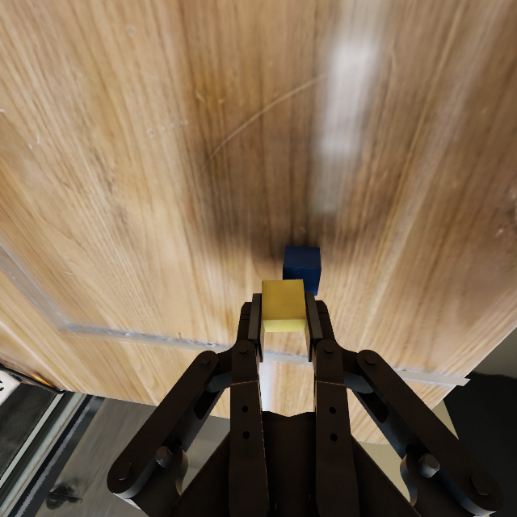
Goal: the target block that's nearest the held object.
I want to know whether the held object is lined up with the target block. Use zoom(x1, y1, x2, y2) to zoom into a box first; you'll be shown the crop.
zoom(210, 230, 330, 350)
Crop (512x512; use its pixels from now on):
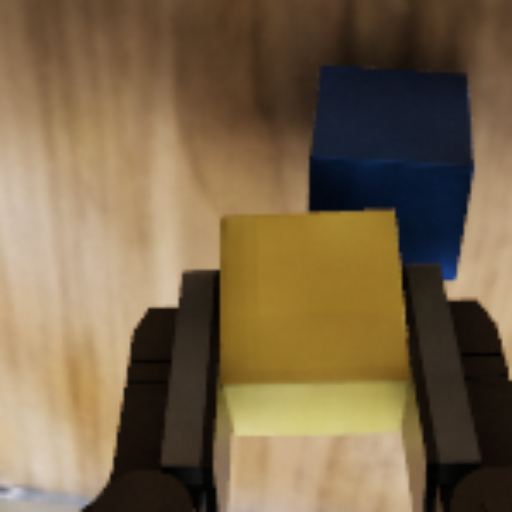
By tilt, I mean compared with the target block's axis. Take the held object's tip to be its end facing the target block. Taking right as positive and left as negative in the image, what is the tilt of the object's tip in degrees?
-7°
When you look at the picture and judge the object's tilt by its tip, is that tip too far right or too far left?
The tip is too far left.
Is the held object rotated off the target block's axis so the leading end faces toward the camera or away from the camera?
Toward
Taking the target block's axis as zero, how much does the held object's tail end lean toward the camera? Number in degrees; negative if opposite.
-20
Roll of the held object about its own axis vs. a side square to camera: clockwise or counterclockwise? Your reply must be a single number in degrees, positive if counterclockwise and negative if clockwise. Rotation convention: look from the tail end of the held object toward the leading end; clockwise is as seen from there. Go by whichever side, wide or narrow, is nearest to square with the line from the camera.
0
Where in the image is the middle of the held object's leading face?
(308, 248)
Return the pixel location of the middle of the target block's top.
(385, 222)
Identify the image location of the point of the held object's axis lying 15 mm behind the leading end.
(312, 339)
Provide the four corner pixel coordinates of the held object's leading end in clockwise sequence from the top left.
(219, 214), (395, 207), (387, 278), (233, 283)
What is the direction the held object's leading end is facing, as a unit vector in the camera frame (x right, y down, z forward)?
[0.01, -0.85, 0.53]
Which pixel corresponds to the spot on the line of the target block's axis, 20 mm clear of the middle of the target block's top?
(382, 317)
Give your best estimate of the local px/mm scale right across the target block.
6.3
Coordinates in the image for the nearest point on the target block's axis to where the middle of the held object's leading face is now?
(384, 251)
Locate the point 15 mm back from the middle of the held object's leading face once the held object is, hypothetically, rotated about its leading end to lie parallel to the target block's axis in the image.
(300, 321)
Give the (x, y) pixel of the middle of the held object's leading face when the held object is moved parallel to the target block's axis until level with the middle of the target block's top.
(311, 219)
